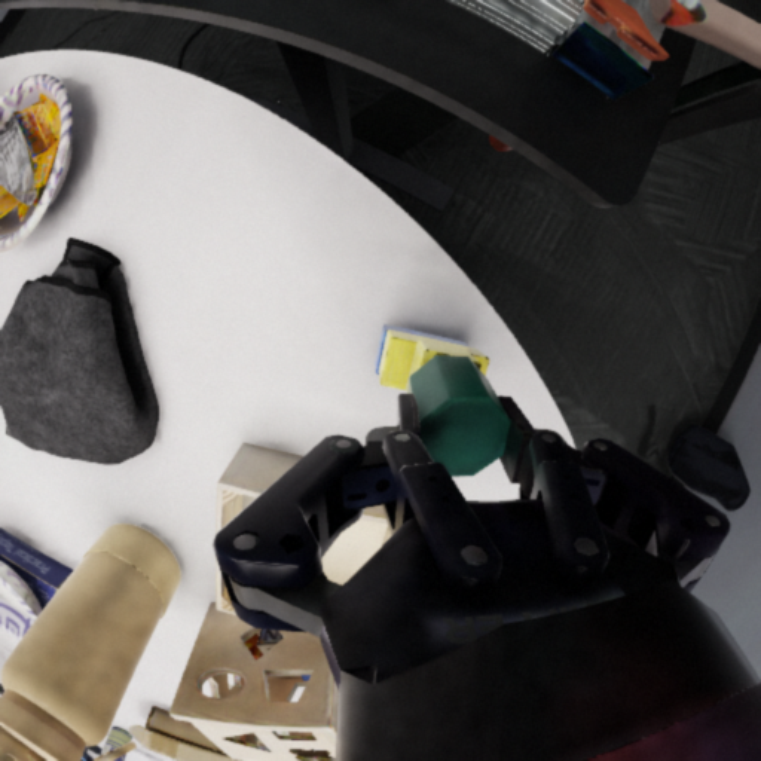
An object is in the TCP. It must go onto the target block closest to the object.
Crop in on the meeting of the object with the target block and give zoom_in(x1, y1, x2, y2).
zoom_in(370, 330, 520, 480)
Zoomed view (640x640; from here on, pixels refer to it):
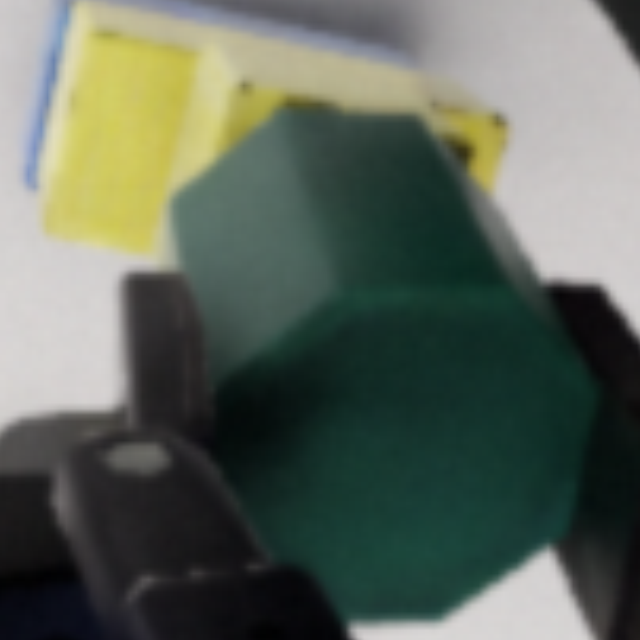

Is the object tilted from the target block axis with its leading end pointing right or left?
Right

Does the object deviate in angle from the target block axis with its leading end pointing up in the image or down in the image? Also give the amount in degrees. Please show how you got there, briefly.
Leading end at [327, 264]
30 mm back along its center line: [374, 409]
If it were straight, that would be at [388, 361]
The difference has a component of 49.3 px down in the image
At about 9.8 px/mm, that's 49.3 / 9.8 = 5.0 mm
Its tail end leans asin(5.0 / 30) = 10° that way, so its leading end points up in the image
Answer: 10° up
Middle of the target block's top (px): [325, 231]
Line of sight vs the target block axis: 20°
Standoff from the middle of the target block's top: 11.0 mm
